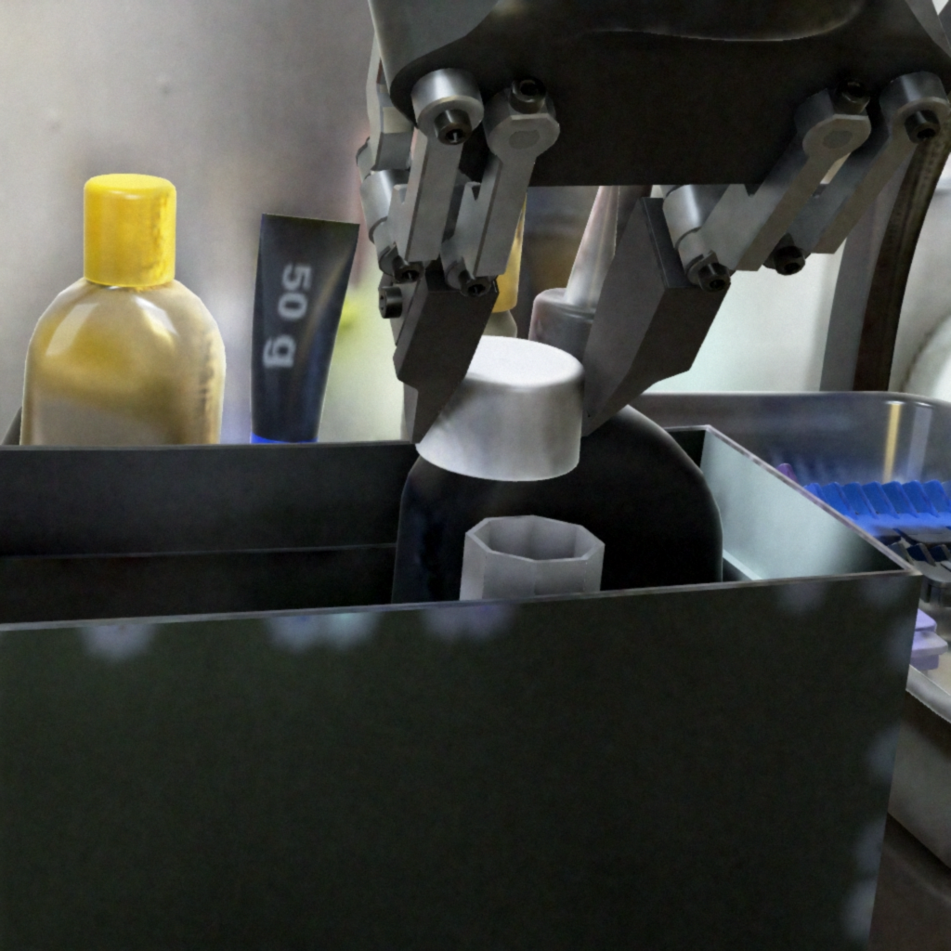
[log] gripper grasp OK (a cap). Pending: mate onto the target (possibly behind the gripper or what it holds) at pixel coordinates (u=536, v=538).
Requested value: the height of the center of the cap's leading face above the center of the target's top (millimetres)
17 mm
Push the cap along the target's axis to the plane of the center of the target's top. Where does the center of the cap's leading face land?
(489, 535)
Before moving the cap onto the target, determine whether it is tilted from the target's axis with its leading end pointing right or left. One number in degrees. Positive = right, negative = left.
0
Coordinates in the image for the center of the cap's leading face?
(497, 452)
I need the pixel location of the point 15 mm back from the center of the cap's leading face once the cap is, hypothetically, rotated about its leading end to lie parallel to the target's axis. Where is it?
(504, 379)
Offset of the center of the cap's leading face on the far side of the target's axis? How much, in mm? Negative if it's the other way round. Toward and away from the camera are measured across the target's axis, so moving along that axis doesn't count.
-1
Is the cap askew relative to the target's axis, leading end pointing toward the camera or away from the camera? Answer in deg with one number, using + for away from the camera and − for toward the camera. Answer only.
+2
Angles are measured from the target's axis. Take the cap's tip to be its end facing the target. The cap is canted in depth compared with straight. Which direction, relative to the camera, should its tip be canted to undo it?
Toward the camera
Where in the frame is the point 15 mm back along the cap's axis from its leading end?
(503, 379)
